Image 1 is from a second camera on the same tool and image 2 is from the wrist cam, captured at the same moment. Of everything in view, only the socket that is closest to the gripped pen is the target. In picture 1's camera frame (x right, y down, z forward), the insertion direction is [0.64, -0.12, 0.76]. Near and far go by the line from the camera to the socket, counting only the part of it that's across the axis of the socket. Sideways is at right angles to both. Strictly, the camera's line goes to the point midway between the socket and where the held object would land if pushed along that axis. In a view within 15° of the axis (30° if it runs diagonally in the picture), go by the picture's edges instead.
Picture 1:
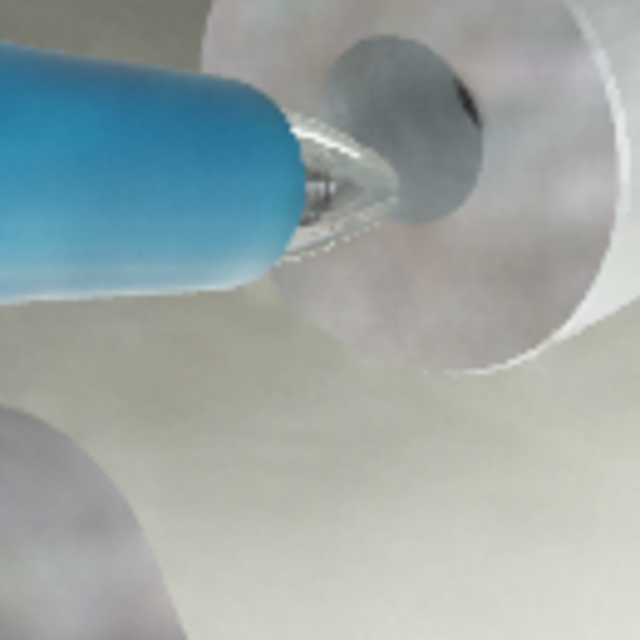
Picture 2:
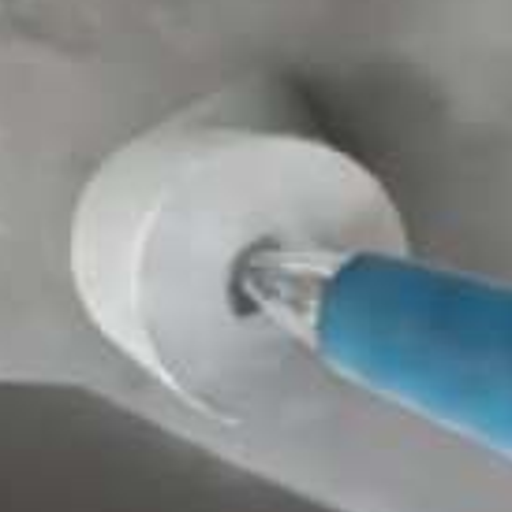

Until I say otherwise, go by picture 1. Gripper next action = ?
Tilt the gripped pen's rear end 13° down in the image and 11° away from the camera, pivoting on its leading end. Shift the gripped pen 2.0 mm up in the image and 1.9 mm toward the camera. Then slide it straight in.
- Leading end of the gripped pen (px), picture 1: [369, 190]
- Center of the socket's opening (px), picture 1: [400, 129]
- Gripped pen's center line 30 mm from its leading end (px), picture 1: [28, 173]
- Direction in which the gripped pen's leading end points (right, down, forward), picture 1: [0.59, 0.17, 0.79]
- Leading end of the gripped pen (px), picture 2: [258, 273]
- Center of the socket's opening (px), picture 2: [278, 283]
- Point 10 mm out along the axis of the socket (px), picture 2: [320, 299]
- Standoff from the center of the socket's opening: 2.0 mm
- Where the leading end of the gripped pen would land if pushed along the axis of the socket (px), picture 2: [251, 270]
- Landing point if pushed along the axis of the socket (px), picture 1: [391, 179]
